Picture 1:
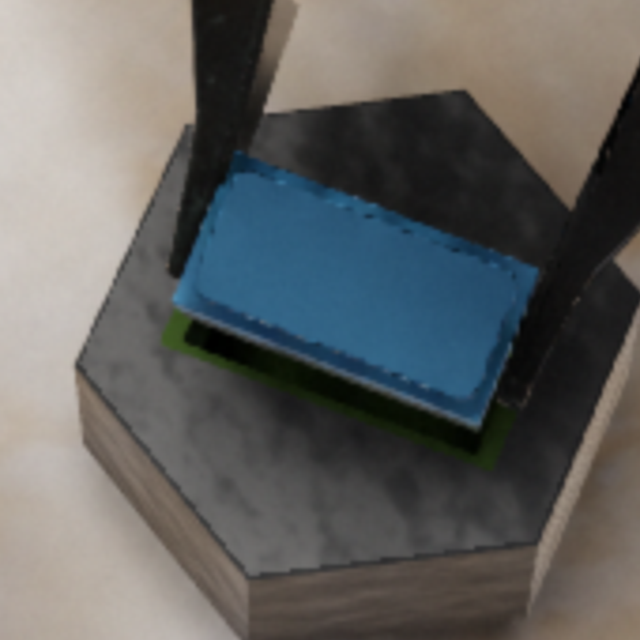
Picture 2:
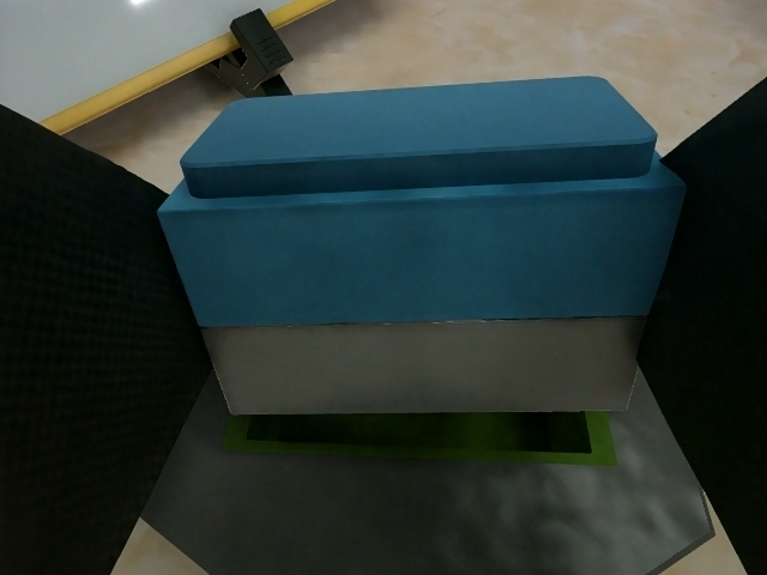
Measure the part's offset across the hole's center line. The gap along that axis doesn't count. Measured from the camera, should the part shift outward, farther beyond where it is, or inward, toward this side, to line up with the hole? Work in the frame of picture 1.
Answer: Inward
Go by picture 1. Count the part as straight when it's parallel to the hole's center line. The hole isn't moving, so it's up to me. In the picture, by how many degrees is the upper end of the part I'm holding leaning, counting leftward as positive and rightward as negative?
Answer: 2°
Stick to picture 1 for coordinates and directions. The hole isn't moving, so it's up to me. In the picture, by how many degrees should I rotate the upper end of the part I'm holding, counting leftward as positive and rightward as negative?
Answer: -2°
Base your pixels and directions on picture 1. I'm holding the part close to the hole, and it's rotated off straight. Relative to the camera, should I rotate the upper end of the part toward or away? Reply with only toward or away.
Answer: away
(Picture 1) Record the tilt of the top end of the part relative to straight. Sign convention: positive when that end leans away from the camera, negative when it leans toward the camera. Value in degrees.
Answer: -18°
